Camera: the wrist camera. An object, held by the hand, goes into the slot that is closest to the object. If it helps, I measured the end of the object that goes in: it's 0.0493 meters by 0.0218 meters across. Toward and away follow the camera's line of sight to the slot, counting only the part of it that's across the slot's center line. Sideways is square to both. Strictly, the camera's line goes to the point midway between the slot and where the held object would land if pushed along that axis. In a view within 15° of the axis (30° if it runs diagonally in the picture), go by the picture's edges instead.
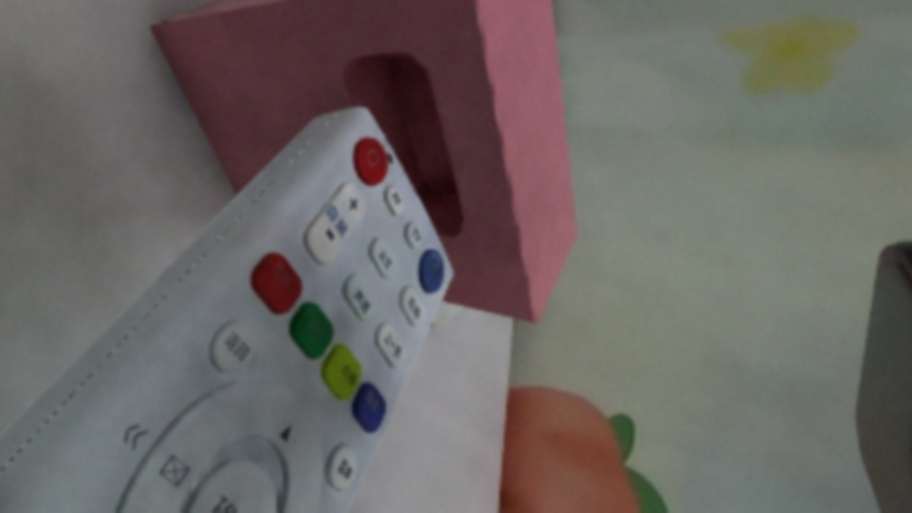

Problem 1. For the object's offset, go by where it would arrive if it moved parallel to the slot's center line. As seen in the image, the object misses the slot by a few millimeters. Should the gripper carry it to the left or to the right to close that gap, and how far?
To the left, 4.4 mm
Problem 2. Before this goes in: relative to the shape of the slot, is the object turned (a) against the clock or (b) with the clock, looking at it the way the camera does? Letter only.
a
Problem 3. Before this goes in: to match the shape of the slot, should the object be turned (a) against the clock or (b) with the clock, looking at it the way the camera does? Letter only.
b
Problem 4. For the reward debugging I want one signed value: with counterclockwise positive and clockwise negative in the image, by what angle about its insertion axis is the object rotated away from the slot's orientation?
8°
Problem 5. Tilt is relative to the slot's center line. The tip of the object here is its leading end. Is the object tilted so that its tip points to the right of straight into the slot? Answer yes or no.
no
